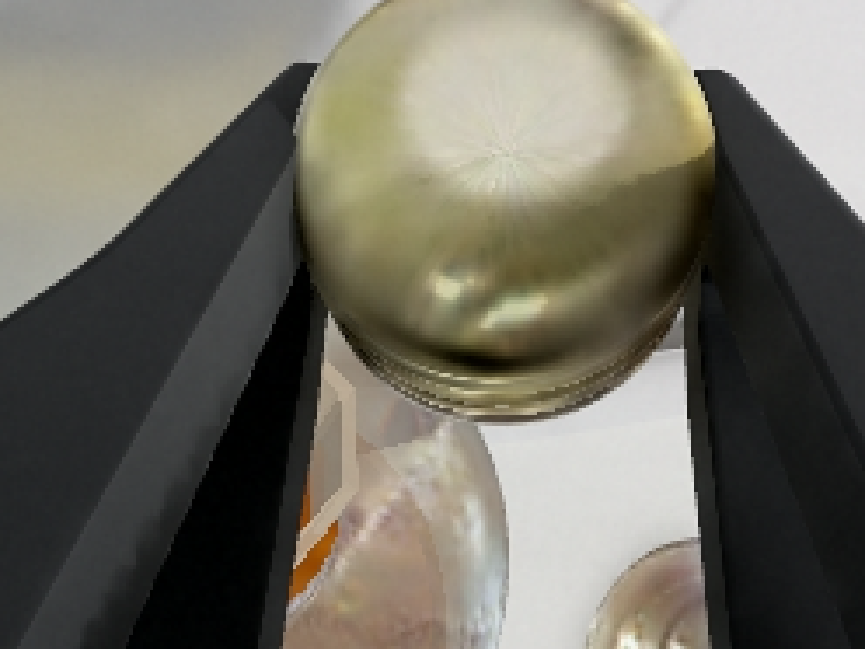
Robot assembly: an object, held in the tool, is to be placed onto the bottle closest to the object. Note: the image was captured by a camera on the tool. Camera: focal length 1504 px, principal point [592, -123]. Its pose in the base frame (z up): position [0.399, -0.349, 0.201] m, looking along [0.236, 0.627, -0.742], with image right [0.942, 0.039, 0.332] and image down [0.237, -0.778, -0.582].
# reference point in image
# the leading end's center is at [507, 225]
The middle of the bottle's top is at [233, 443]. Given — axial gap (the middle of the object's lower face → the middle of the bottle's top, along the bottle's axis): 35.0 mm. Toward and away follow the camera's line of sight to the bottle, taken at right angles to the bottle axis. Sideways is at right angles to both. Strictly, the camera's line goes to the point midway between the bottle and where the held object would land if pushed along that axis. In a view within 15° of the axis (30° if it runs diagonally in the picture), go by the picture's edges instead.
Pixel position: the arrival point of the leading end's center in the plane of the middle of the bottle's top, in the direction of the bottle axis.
[397, 380]

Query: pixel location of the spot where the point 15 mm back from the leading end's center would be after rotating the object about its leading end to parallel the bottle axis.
[571, 135]

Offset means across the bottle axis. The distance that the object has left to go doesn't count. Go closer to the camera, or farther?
Closer.

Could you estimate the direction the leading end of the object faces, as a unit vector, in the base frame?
[0.25, 0.21, -0.94]

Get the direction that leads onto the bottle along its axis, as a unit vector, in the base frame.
[0.00, 0.00, -1.00]

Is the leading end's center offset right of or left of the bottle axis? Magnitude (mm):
right, 9.6 mm

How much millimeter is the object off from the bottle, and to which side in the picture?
9.6 mm to the right

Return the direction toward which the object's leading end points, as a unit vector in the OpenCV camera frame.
[-0.07, 0.44, 0.89]

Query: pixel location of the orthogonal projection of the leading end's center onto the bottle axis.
[310, 292]

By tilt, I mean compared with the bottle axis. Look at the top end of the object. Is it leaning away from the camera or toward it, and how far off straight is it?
Toward the camera, 17 degrees

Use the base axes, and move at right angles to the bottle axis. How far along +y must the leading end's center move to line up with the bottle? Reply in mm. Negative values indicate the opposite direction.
-7.8
